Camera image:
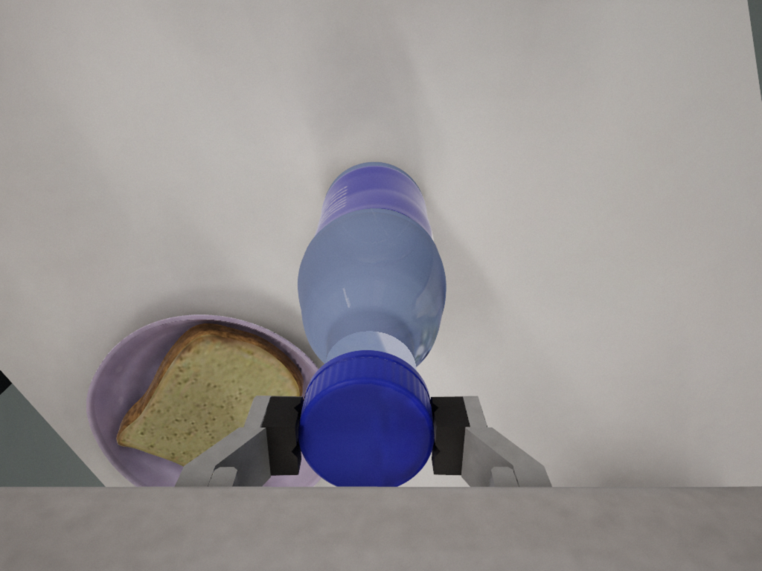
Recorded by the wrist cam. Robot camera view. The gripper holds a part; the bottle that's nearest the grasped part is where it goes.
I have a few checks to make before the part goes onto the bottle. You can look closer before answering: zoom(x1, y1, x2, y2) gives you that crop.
zoom(210, 230, 490, 510)
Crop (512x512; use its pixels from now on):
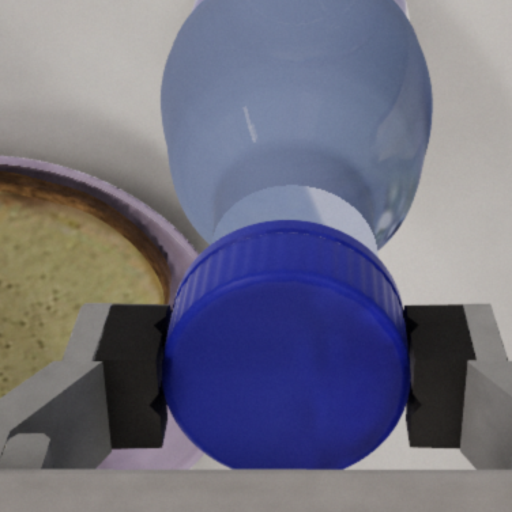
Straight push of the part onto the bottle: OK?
Not yet. Swing the part's rear end 6° away from the viewer, pivoting on its leading end. Move the part 1.2 mm to the right and 6.6 mm away from the viewer. Then guide it straight on.
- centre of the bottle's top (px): [295, 257]
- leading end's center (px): [288, 322]
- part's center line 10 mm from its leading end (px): [286, 354]
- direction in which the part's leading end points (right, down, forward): [0.00, -0.32, 0.95]
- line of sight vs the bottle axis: 34°
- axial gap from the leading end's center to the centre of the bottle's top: 30.3 mm
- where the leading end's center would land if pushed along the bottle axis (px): [289, 229]
